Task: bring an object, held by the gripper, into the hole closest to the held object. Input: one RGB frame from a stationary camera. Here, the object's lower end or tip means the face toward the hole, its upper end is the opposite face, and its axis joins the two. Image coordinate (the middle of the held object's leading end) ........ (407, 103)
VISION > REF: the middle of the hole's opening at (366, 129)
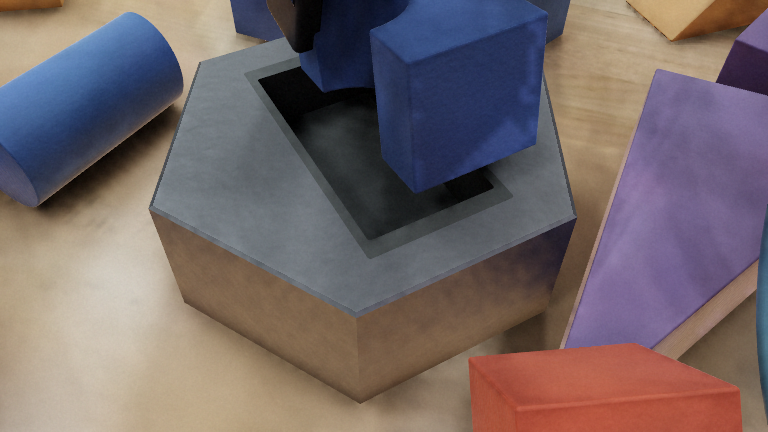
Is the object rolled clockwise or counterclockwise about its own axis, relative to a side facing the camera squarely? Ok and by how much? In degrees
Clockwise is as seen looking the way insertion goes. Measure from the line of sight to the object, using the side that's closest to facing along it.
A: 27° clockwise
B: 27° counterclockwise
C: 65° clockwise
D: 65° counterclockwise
B
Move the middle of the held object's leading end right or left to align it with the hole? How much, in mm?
left, 11.9 mm
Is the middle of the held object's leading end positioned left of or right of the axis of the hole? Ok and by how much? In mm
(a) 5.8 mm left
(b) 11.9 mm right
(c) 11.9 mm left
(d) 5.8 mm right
b
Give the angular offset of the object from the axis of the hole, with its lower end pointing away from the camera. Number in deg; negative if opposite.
-6
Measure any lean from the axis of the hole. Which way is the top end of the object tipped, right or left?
It's tipped left.
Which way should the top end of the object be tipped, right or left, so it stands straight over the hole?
It should be tipped right.
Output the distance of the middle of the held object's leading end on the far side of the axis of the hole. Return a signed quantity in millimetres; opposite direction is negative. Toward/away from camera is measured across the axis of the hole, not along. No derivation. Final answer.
4.5
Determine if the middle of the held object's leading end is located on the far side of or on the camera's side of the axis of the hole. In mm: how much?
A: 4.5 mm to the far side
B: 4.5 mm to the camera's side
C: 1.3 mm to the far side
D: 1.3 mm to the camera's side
A
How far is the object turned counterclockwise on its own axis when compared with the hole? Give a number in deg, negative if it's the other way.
-1
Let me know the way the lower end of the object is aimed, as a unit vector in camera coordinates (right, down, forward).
[0.08, 0.73, 0.68]
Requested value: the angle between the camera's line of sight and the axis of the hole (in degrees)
49°
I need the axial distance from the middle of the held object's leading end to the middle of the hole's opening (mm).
6.2 mm
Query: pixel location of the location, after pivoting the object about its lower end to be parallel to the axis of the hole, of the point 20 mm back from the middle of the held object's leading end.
(409, 45)
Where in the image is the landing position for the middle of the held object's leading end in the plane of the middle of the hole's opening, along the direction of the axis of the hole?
(406, 119)
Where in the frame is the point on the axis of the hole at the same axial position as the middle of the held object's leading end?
(366, 112)
